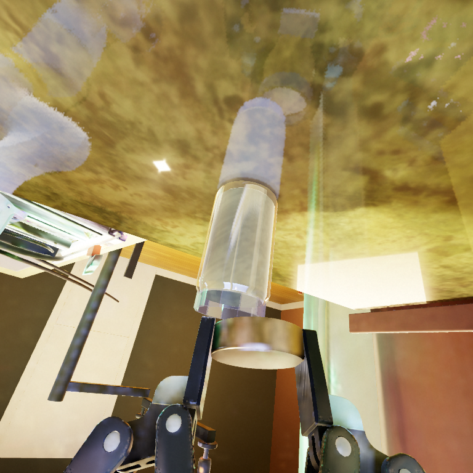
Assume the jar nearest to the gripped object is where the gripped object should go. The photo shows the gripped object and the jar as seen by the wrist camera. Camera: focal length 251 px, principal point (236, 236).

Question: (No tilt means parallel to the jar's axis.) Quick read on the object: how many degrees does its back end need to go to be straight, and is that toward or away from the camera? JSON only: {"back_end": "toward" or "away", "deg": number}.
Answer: {"back_end": "away", "deg": 11}
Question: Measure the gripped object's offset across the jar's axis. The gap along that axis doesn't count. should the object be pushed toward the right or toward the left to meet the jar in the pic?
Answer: toward the left
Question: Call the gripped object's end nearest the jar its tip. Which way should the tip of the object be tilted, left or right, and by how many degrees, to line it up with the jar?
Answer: Right, 5 degrees
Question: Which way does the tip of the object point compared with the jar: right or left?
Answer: Left
